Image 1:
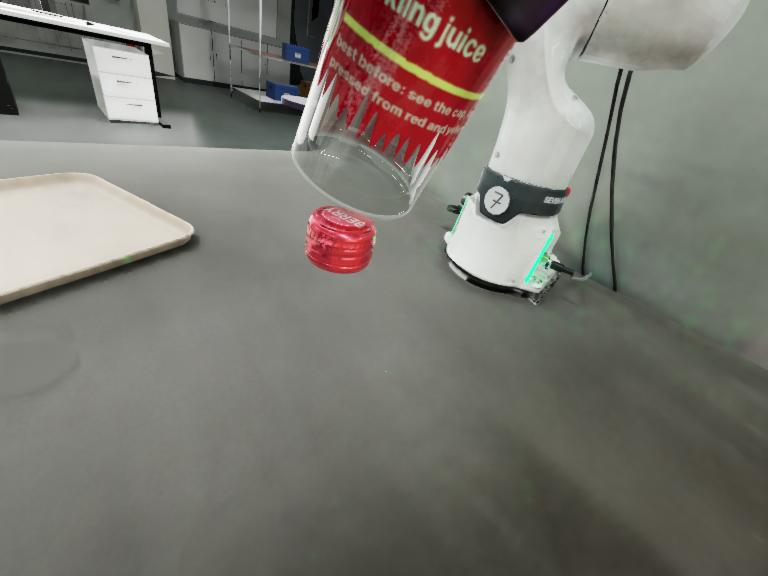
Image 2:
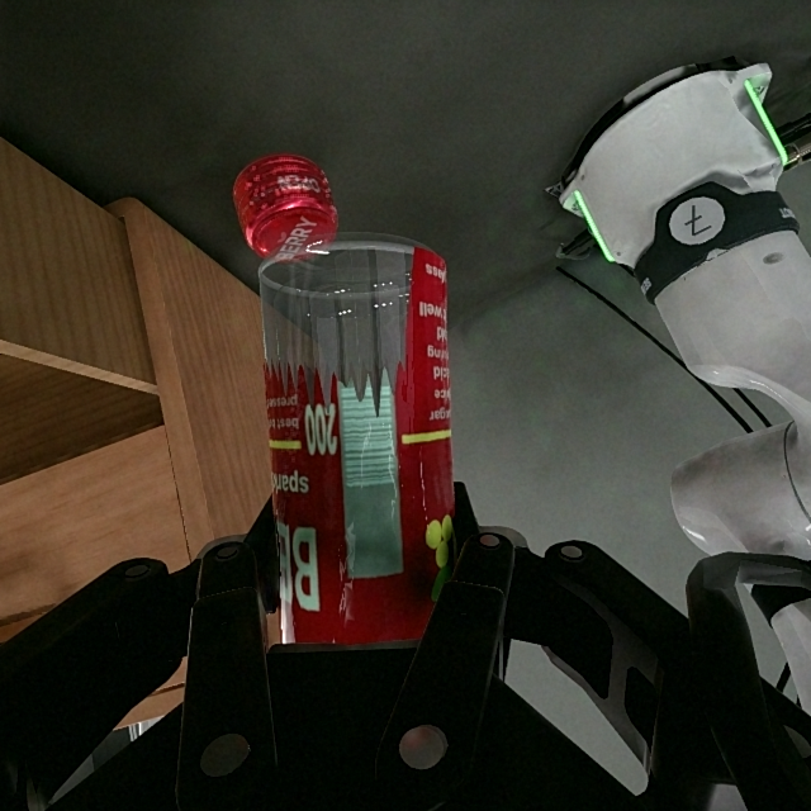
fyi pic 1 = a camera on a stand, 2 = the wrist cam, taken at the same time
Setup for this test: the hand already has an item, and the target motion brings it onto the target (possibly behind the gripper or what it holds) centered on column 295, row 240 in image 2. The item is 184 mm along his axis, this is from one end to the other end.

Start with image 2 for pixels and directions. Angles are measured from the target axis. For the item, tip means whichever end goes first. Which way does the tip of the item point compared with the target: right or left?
Right

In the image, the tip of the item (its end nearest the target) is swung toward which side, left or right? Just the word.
right

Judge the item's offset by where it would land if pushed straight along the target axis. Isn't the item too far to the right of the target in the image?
Yes

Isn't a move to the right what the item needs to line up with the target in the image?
No

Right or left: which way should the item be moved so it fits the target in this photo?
left

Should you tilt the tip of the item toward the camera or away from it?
away

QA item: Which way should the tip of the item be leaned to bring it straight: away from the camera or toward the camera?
The tip should be leaned 13° away from the camera.

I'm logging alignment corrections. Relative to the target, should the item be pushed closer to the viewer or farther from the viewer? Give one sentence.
It should be pushed closer to the viewer.
